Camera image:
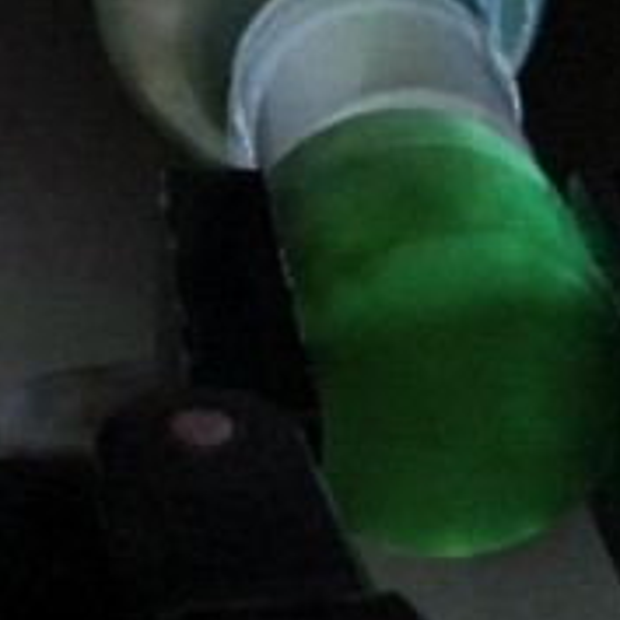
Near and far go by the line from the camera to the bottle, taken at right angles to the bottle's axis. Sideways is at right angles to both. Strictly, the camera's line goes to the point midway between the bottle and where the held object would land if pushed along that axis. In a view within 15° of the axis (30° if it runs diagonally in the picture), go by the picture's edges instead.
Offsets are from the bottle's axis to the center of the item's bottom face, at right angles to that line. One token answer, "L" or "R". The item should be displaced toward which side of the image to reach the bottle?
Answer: R
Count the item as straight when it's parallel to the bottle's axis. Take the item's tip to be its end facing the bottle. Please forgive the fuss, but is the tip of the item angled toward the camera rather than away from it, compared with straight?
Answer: Yes
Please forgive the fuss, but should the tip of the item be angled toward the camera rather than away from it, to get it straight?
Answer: No
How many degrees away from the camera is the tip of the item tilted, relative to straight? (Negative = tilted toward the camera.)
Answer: -3°
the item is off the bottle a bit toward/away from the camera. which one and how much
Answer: away, 2 mm
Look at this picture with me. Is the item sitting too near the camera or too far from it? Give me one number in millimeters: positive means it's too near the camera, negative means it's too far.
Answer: -2 mm
